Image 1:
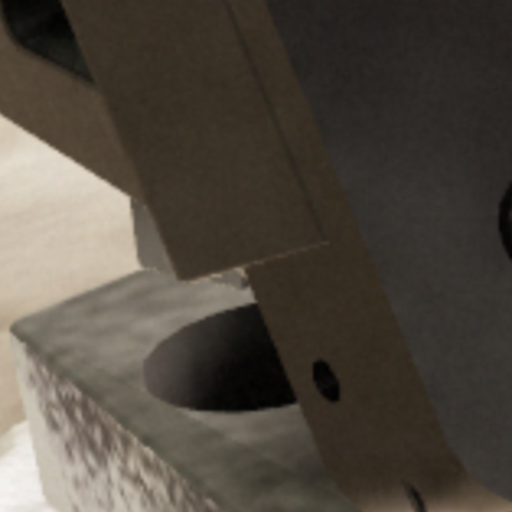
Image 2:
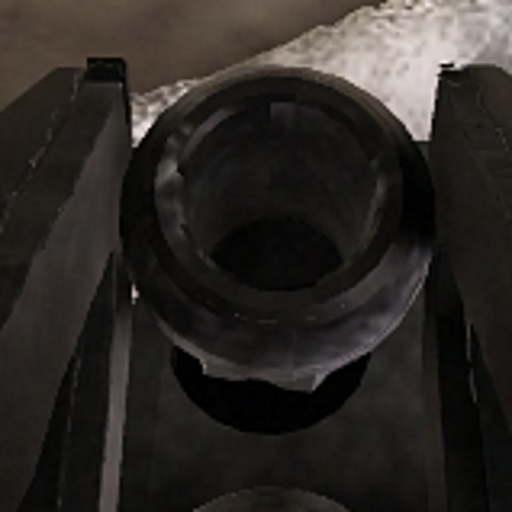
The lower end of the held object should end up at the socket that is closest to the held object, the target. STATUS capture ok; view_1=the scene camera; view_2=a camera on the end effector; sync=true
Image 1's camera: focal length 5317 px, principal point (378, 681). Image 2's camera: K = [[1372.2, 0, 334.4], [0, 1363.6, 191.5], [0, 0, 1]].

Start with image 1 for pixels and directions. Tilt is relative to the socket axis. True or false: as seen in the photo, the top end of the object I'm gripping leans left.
False

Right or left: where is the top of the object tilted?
right

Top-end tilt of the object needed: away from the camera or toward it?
The top end needs tilting 5.6° away from the camera.

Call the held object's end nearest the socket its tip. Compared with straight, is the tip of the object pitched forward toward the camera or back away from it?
The tip is pitched back away from the camera.

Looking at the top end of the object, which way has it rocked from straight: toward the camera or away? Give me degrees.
Toward the camera, 5.6°
